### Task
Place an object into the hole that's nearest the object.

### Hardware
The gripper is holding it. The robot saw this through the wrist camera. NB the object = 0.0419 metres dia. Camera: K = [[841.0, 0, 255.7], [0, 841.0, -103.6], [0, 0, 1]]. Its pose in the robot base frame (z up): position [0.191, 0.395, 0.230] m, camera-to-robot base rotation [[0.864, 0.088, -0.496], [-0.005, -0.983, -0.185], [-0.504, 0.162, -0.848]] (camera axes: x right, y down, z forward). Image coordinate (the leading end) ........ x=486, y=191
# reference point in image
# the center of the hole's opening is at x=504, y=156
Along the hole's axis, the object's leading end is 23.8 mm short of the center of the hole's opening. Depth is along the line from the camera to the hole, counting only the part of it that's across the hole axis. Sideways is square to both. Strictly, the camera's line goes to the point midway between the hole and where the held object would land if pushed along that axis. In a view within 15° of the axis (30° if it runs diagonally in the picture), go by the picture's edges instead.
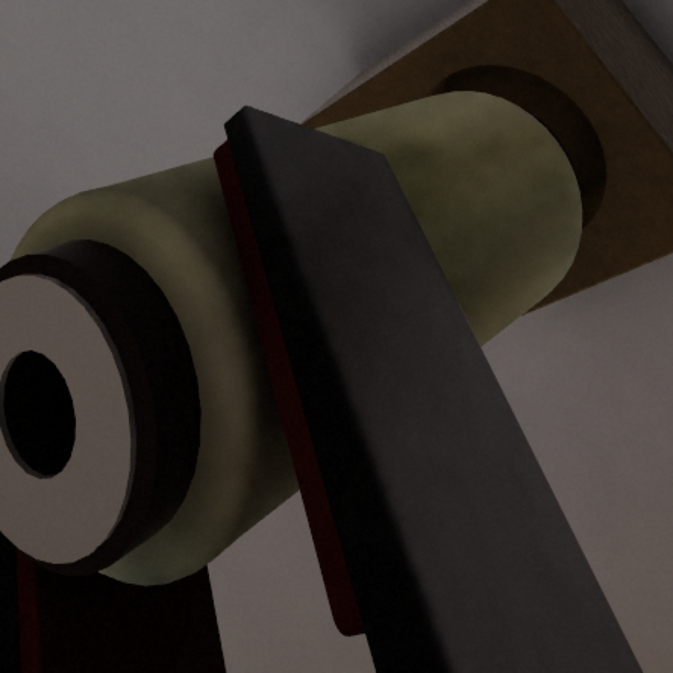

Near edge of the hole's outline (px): x=549, y=81
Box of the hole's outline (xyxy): [414, 65, 606, 246]
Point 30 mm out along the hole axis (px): x=467, y=219
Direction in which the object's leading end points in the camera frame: [0.57, 0.12, 0.81]
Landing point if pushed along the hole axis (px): x=514, y=144
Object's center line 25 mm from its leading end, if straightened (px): x=448, y=254

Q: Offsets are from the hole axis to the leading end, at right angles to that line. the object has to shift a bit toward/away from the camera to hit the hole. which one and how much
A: away, 4 mm

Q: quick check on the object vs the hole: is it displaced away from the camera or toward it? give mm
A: toward the camera, 4 mm

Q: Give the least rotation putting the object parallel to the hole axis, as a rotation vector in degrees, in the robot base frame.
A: [16, 6, 0]

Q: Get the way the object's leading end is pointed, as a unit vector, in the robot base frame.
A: [0.10, -0.27, -0.96]

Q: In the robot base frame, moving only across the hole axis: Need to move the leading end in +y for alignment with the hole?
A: No

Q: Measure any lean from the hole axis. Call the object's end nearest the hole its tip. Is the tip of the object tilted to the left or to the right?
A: The tip is tilted to the right.

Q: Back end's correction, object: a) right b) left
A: a

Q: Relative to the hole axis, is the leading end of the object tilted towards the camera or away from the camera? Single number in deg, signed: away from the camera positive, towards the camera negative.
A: 12

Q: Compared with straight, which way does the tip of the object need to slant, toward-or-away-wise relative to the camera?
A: Toward the camera

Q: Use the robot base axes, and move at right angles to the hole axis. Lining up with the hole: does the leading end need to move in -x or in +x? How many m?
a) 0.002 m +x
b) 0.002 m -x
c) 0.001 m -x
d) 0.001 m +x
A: b
